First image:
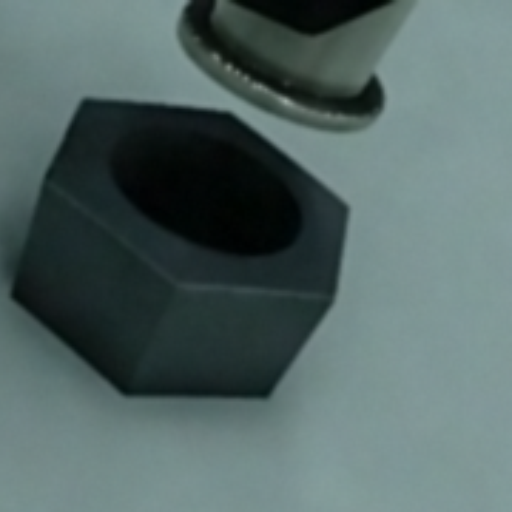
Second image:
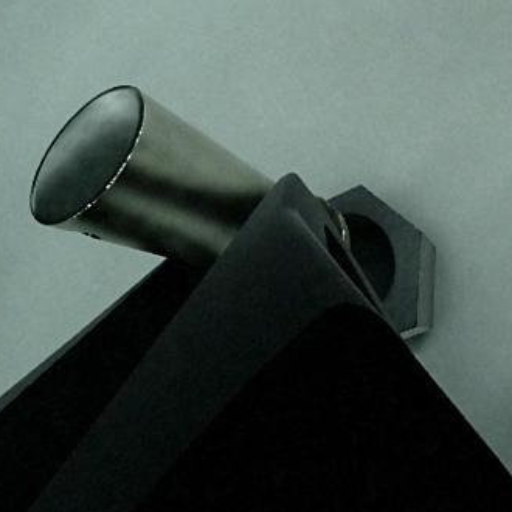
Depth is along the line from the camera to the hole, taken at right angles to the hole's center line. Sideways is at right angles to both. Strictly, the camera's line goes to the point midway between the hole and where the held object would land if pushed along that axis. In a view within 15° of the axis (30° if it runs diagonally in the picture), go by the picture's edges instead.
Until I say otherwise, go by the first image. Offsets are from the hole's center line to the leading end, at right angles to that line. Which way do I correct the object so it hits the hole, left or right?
left
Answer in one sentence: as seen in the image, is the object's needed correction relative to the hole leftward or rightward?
Its needed correction is leftward.
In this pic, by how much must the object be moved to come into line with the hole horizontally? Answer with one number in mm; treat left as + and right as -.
+1.4 mm
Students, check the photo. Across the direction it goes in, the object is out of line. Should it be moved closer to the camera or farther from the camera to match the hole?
Closer
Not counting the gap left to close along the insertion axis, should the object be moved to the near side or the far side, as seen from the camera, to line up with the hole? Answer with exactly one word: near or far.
near
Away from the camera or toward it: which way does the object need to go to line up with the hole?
toward
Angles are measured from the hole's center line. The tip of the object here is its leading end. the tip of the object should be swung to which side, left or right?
right
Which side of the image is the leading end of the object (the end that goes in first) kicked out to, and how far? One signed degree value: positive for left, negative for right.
1.7°
